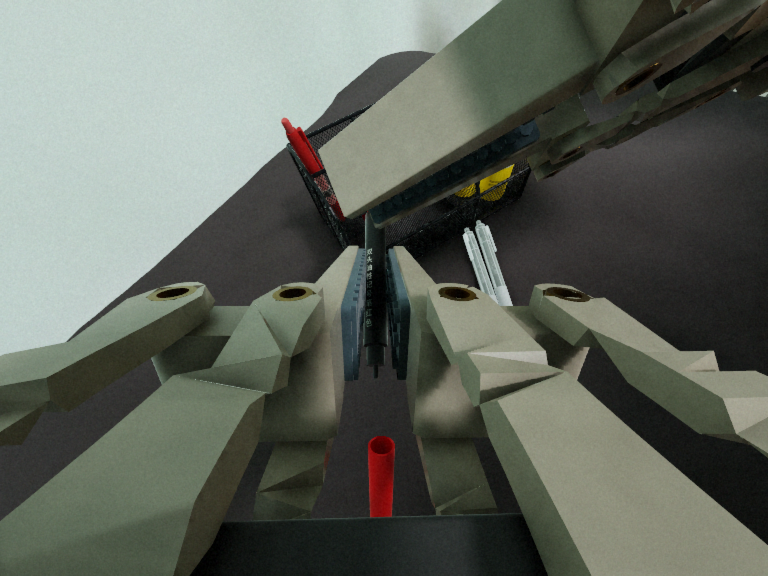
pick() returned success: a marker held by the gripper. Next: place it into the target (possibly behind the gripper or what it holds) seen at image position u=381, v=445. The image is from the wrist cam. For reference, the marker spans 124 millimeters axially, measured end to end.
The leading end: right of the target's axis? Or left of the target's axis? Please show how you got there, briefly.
Leading end at (375, 379), target at (381, 445)
Gap along the axis ≈ 23.7 mm
Pushed straight in, it lands at (375, 441)
Its miss has a component of 6.1 px left
Scale that way ≈ 2.8 px/mm
Offset = 6.1 / 2.8 = 2.2 mm
So: Left
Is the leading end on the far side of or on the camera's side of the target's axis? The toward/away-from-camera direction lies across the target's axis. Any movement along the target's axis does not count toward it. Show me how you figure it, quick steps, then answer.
Leading end at (375, 379), target at (381, 445)
Gap along the axis ≈ 23.7 mm
Pushed straight in, it lands at (375, 441)
Its miss has a component of 4.0 px away from the camera
Scale that way ≈ 2.07 px/mm
Offset = 4.0 / 2.07 = 1.9 mm
So: Far side
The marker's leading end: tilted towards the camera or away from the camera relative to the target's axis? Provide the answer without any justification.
Towards
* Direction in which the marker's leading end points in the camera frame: [0.02, 0.89, -0.46]
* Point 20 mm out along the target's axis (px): (381, 391)
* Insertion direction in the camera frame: [-0.01, 0.99, 0.11]
